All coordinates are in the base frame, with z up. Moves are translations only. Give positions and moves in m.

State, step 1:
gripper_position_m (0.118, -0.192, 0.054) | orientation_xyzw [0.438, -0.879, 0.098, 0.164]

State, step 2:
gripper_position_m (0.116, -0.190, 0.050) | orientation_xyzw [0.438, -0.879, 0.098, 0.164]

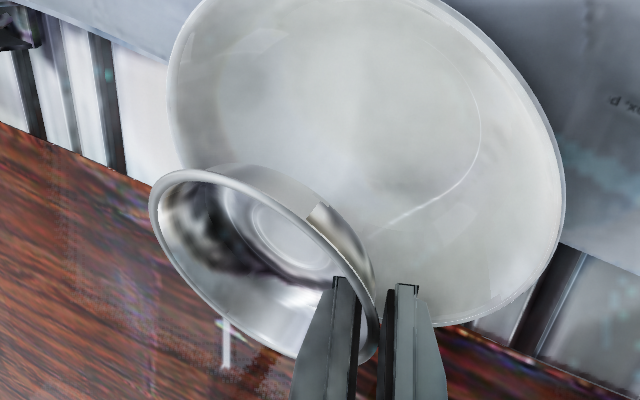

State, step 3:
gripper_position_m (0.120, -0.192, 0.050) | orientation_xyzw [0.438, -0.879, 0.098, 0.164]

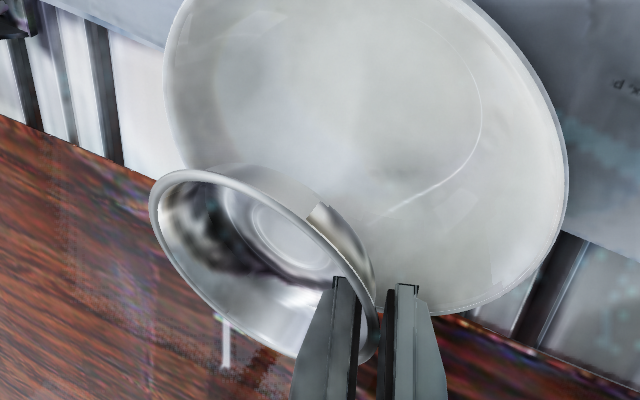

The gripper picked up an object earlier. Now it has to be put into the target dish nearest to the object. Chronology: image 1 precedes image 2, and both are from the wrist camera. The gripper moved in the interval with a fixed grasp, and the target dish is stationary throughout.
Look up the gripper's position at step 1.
(0.118, -0.192, 0.054)
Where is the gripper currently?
(0.120, -0.192, 0.050)
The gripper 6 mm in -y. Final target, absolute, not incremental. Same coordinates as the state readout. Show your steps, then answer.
Now at (0.120, -0.192, 0.050)
Move by (0.000, -0.006, 0.000)
x: 0.120 + 0.000 = 0.120
y: -0.192 - 0.006 = -0.198
z: 0.050 + 0.000 = 0.050
Answer: (0.120, -0.198, 0.050)
